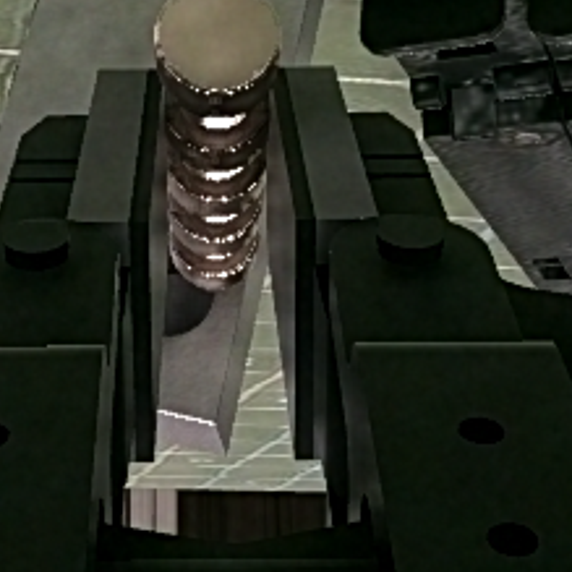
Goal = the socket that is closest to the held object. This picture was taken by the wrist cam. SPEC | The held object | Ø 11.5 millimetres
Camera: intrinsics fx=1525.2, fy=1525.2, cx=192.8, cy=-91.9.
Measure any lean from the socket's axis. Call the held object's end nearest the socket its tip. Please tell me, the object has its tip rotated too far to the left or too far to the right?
Too far to the left.
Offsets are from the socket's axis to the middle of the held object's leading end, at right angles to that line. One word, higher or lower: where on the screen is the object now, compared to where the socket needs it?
higher
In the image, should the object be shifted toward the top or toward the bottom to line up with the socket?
Toward the bottom
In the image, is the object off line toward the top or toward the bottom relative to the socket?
Toward the top
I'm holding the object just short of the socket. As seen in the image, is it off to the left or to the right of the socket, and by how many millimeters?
To the right, 6.2 mm
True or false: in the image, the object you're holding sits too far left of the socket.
False
